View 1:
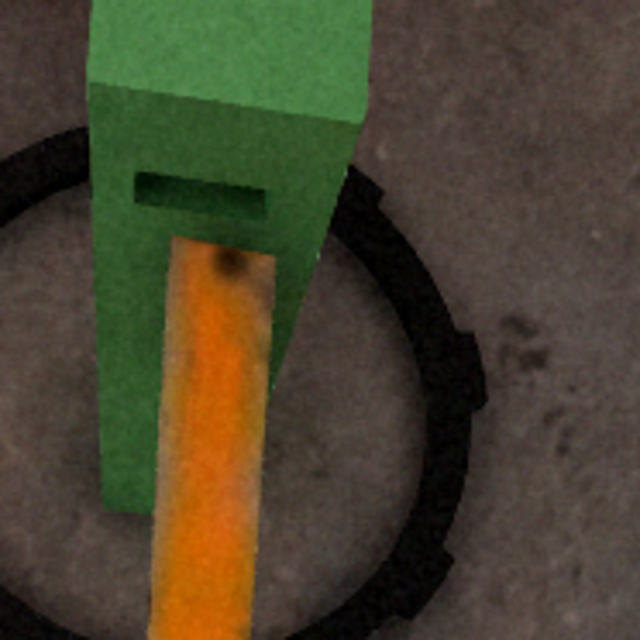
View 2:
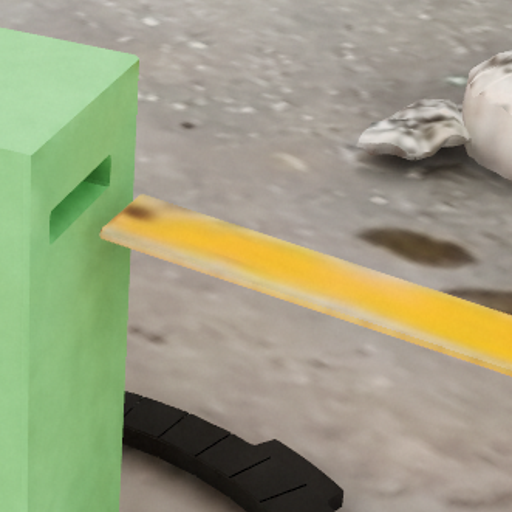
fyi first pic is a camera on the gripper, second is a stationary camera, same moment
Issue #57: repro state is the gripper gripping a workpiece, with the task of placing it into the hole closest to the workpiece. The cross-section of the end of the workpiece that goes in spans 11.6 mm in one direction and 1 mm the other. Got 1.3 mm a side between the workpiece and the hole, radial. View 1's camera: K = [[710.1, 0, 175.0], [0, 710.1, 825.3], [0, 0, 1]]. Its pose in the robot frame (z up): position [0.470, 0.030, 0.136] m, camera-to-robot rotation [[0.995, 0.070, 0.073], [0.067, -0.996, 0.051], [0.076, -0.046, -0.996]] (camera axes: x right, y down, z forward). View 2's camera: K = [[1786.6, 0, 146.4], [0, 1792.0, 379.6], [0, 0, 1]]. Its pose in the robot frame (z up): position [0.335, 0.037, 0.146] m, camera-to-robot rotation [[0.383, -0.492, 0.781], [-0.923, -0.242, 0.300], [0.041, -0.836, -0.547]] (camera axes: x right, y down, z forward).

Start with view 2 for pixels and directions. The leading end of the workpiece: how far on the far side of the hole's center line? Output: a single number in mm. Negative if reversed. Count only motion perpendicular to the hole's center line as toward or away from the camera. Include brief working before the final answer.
View 2: leading end at (119, 214), hole at (81, 198)
View 1: leading end at (224, 247), hole at (202, 197)
Let g be the gap along the axis, d the offset away from view 2's camera, and s the offset downward in view 2
s ≈ 0.7 mm
In view 2 it looks 4.0 mm out along the axis: 0.93 g + 0.36 d = 4.0
In view 1 it looks 2.6 mm across the axis (right is positive): 0.84 d - 0.54 s = 2.6
Solving: g = 2.9 mm, d = 3.5 mm
Answer: 3.5
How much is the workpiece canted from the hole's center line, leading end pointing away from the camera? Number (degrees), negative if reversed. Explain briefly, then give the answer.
If it were straight, the workpiece would be seen about 70° from end-on
It's seen about 75° from end-on
Its rear end leans 75 - 70 = 5° away from the camera, so its leading end points toward the camera
Answer: -5
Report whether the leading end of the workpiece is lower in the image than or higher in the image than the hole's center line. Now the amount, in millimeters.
Lower, 0.7 mm
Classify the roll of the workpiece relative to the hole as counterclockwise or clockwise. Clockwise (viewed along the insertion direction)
Clockwise
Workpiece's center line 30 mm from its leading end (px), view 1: (207, 539)
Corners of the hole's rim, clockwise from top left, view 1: (133, 170), (275, 190), (267, 222), (132, 203)
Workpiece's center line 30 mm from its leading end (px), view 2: (415, 312)
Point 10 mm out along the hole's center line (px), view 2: (178, 221)
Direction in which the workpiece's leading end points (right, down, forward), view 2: [-0.92, -0.32, 0.22]
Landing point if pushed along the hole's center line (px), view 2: (92, 208)
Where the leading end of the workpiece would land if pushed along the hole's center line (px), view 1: (225, 221)
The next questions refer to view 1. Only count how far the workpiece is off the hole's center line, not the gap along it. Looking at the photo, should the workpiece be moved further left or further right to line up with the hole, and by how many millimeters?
Further left, 2.5 mm
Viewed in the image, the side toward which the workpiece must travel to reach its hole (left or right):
Left
